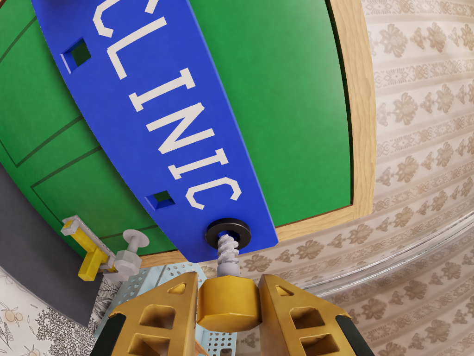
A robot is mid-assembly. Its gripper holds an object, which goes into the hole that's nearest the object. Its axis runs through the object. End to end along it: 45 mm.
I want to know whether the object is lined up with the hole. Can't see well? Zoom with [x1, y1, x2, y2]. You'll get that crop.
[170, 200, 280, 310]
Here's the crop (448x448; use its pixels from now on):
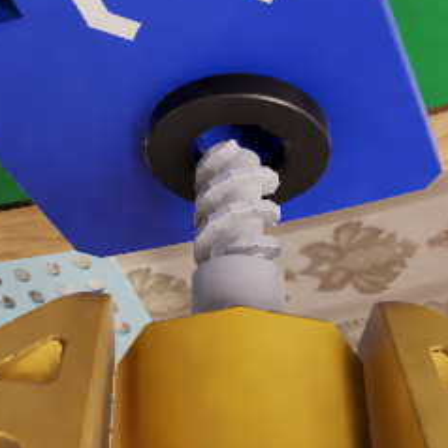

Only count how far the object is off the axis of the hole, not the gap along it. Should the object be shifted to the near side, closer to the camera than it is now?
No

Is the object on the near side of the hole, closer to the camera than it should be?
Yes

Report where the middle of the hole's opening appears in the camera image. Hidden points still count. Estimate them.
(238, 158)

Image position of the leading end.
(236, 160)

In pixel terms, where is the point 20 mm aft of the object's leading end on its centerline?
(238, 297)

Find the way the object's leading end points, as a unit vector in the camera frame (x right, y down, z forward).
[-0.04, -0.58, 0.82]

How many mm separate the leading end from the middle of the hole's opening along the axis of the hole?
2.7 mm

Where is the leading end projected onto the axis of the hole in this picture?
(238, 174)

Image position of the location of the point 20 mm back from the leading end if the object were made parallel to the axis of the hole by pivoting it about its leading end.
(236, 298)

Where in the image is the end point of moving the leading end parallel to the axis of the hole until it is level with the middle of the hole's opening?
(236, 144)
